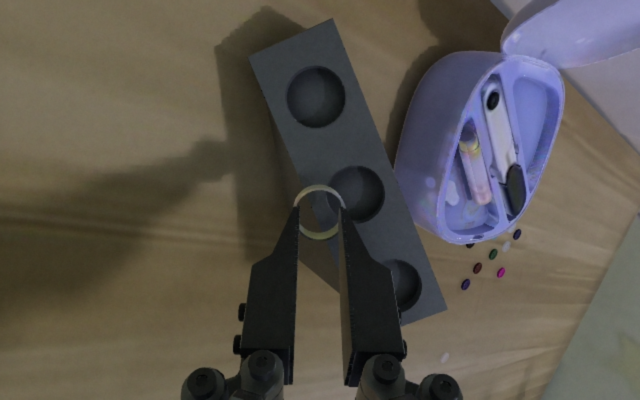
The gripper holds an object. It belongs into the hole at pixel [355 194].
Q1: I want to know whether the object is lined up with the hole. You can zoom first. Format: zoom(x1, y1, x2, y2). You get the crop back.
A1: zoom(220, 100, 440, 320)
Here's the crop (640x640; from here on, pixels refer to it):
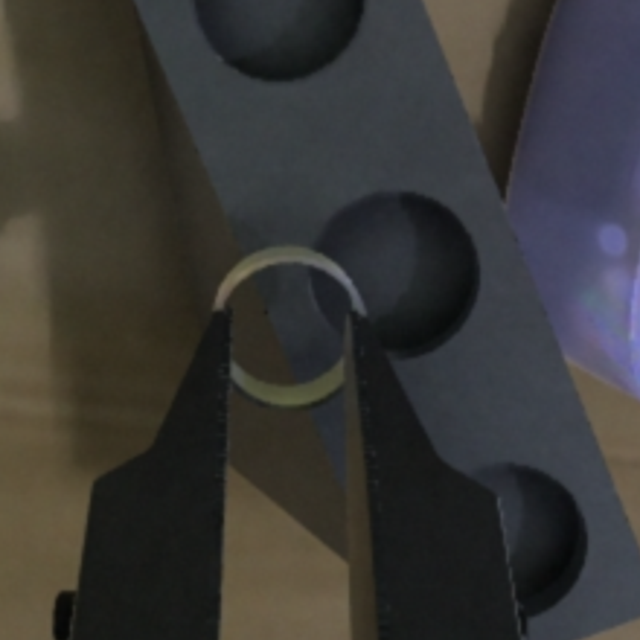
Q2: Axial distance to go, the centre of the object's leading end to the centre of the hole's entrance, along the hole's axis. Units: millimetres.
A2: Unclear when looking along the axis: roughly 0 to 13 mm. A side view would help.
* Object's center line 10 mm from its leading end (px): [289, 333]
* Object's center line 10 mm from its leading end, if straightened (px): [283, 333]
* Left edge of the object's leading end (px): [212, 320]
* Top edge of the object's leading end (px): [286, 245]
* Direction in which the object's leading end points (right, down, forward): [-0.04, -0.14, 0.99]
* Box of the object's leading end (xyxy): [212, 246, 360, 391]
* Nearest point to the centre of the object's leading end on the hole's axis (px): [396, 286]
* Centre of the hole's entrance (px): [393, 276]
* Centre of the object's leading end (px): [286, 319]
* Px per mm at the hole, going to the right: 7.2
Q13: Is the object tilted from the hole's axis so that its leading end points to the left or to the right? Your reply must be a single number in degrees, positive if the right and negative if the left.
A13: -4.5
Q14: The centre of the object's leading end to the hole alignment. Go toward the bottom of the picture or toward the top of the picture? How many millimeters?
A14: 4.5 mm up
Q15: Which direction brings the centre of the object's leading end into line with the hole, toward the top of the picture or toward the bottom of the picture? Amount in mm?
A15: 4.5 mm up
